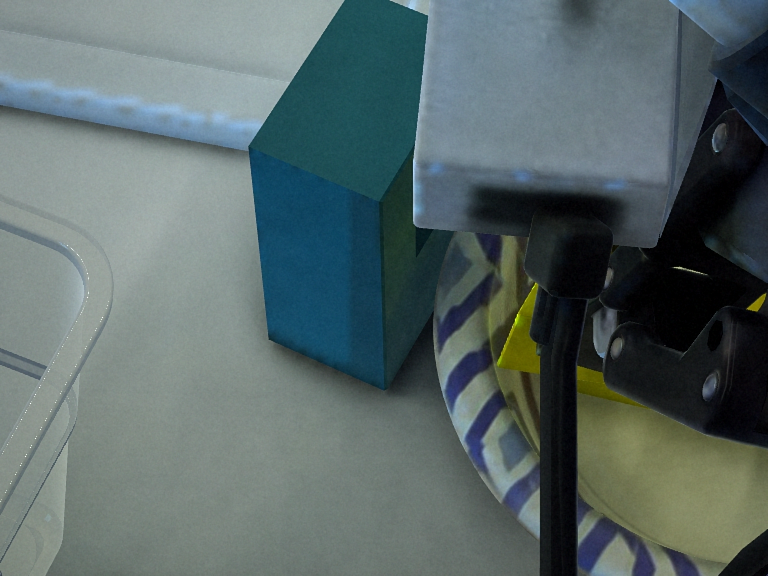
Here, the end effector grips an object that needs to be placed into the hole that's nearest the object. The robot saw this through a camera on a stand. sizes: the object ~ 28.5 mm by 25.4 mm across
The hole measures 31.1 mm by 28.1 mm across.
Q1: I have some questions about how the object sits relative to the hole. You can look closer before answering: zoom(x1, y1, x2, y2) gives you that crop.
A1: zoom(210, 0, 670, 460)
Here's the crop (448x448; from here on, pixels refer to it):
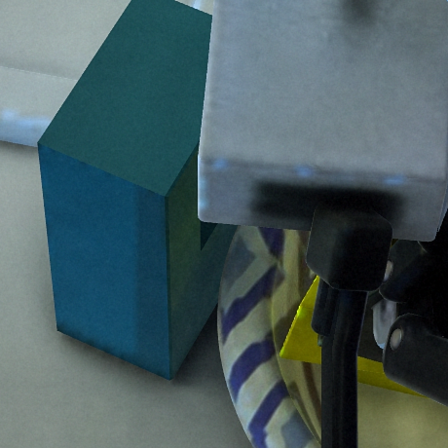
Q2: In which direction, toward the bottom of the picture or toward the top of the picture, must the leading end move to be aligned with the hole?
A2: Up
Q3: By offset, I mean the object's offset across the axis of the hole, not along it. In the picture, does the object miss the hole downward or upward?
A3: It misses downward in the picture.
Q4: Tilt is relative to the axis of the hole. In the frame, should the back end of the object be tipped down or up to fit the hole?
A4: up
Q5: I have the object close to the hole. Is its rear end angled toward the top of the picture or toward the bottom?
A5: Bottom
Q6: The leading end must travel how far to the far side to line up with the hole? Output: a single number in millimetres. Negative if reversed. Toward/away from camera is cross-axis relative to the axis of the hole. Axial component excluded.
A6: +13
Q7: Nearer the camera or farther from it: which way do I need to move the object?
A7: Farther from it.
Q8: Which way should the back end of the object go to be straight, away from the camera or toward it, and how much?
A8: Toward the camera, 8 degrees.
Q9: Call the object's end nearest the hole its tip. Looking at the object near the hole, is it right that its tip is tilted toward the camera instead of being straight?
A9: Yes
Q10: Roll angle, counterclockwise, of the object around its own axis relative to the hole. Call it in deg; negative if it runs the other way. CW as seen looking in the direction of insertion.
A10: +1
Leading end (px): (312, 289)
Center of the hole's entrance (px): (226, 173)
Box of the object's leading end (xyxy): [277, 220, 349, 357]
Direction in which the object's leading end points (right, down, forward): [-0.87, -0.48, 0.11]
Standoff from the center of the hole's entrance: 33 mm
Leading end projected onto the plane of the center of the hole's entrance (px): (185, 235)
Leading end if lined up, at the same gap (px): (351, 226)
